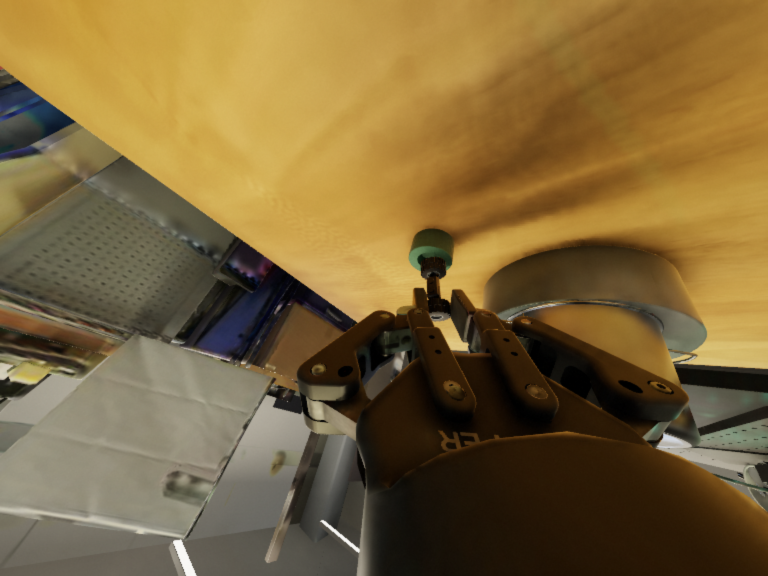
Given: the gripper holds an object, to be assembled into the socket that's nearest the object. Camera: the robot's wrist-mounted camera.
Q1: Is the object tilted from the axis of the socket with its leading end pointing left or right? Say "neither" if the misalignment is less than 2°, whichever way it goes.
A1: Left
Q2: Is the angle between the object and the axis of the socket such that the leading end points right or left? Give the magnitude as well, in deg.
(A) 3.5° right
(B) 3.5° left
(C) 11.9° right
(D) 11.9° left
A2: D
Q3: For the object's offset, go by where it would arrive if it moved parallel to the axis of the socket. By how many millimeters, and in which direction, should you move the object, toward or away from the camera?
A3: 2.2 mm away from the camera
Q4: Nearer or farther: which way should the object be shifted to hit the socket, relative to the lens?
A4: Farther
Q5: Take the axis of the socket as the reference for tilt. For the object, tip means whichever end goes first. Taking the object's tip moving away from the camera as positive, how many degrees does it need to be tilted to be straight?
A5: 2.7°
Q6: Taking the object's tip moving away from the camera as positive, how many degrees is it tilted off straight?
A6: -2.7°
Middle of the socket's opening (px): [429, 261]
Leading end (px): [432, 263]
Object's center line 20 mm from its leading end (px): [434, 283]
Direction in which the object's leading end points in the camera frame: [0.05, -0.88, 0.48]
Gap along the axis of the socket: 3.6 mm
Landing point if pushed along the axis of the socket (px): [433, 260]
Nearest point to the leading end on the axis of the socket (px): [429, 264]
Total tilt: 12.2°
